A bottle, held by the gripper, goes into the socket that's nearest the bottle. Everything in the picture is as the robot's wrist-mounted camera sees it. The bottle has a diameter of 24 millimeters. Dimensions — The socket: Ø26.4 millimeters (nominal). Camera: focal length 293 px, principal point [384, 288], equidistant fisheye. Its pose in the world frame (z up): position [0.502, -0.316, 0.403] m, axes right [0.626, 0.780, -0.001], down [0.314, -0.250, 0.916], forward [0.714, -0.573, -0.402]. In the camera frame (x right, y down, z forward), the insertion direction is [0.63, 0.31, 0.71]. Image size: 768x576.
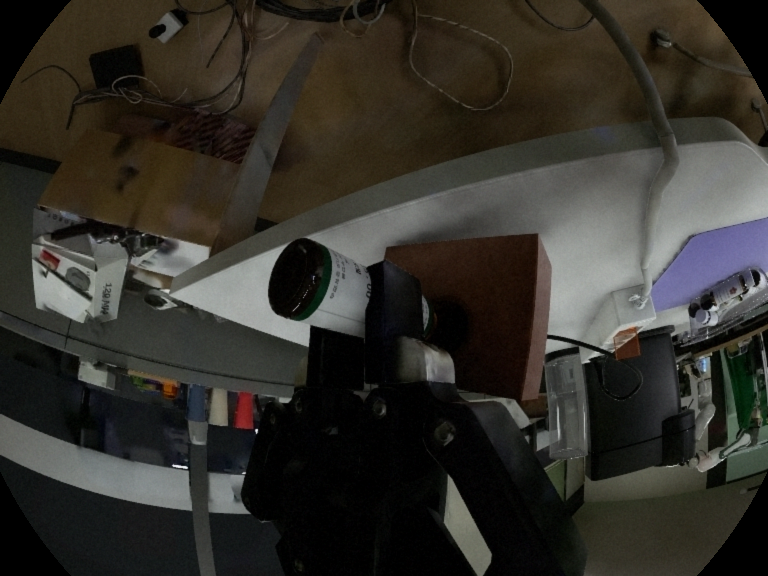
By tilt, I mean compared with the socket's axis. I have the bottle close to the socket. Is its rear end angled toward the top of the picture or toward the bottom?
Bottom
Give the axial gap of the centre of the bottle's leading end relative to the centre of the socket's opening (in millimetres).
10.5
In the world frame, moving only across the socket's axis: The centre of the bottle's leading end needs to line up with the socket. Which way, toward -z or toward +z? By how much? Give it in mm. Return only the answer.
0.5 mm +z
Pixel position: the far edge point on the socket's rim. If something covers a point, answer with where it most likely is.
[421, 318]
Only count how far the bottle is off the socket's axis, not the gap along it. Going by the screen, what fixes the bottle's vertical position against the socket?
Bring it higher
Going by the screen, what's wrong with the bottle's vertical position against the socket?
It's low
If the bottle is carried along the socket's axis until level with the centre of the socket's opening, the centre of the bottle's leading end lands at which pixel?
[433, 328]
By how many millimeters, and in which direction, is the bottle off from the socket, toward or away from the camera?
4.6 mm away from the camera
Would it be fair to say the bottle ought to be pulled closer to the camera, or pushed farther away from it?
pulled
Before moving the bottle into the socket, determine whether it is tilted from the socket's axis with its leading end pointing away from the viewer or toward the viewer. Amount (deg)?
0.8 degrees away
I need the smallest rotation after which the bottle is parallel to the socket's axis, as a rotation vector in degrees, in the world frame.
[0, -2, 0]
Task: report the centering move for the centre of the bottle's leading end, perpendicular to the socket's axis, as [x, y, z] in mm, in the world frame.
[0.0, 5.0, 0.5]
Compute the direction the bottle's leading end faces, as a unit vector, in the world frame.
[1.00, 0.00, -0.03]
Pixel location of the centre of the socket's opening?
[442, 327]
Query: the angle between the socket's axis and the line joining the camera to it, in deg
30.8
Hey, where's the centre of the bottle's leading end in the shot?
[421, 323]
